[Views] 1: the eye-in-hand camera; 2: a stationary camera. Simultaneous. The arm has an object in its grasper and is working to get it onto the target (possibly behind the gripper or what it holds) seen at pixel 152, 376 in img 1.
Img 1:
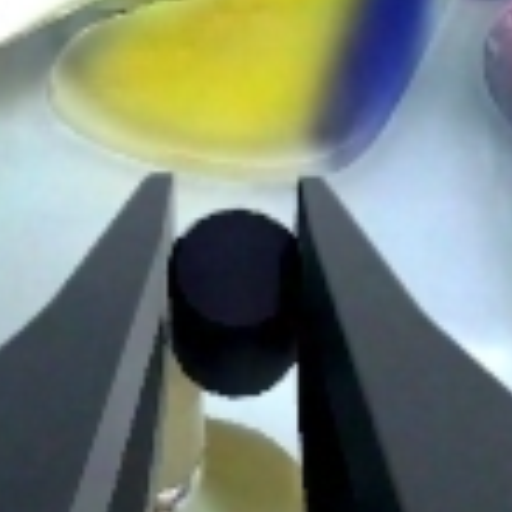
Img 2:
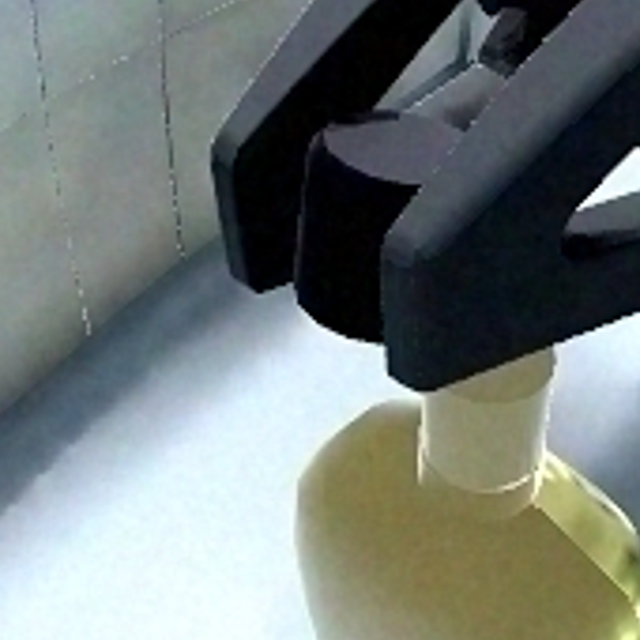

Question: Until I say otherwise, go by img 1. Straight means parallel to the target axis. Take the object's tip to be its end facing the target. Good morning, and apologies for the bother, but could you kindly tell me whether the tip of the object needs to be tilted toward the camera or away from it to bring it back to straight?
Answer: Toward
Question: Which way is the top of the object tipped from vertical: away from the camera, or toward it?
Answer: toward
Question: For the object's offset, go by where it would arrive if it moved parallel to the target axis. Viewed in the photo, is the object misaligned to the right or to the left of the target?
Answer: Right
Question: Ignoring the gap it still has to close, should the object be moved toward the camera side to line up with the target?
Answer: Yes
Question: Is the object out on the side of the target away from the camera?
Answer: Yes
